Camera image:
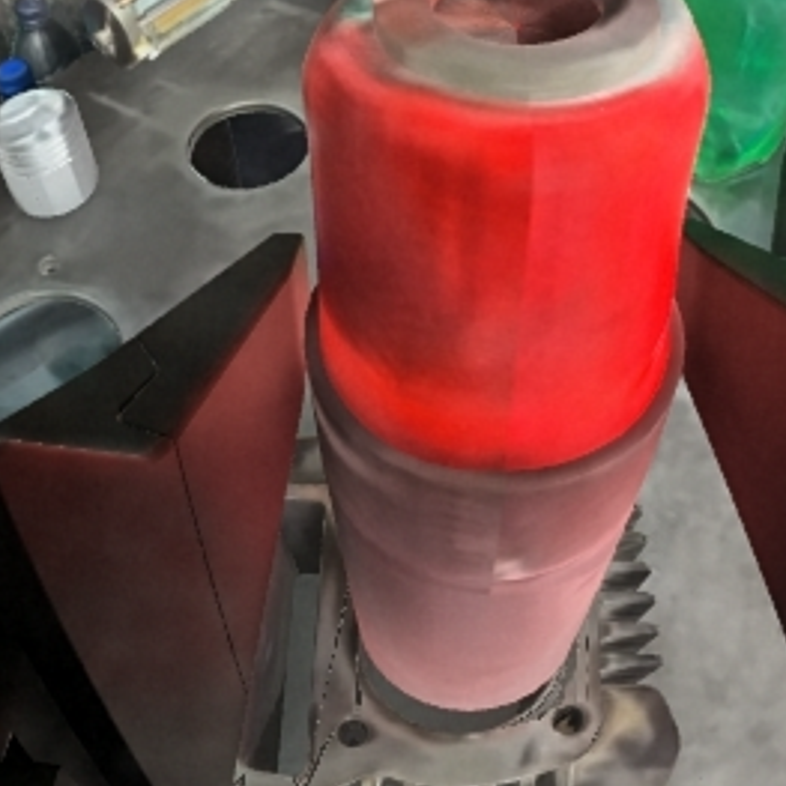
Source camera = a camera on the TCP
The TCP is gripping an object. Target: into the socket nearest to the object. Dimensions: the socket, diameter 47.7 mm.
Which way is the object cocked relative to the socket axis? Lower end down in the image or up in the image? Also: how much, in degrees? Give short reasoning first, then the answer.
Lower end at x=468, y=609
50 mm back along its center line: x=479, y=500
If it were straight, that would be at x=487, y=533
The difference has a component of 33.4 px up in the image
At about 5.63 px/mm, that's 33.4 / 5.63 = 5.9 mm
Its rear end leans asin(5.9 / 50) = 7° that way, so its lower end points down in the image
=> Down, 7 deg
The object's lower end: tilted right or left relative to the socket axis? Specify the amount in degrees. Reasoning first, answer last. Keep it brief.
Lower end at x=468, y=609
50 mm back along its center line: x=479, y=500
If it were straight, that would be at x=487, y=533
The difference has a component of 7.1 px left
At about 6.22 px/mm, that's 7.1 / 6.22 = 1.1 mm
Its rear end leans asin(1.1 / 50) = 1° that way, so its lower end points right
=> Right, 1 deg
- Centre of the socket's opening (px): x=459, y=640
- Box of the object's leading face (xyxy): [357, 516, 577, 710]
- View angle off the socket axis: 13 deg
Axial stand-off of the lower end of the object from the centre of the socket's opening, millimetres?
Unclear from nearly end-on: about 24 to 47 mm. A look from the side would help.
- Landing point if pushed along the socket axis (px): x=459, y=639
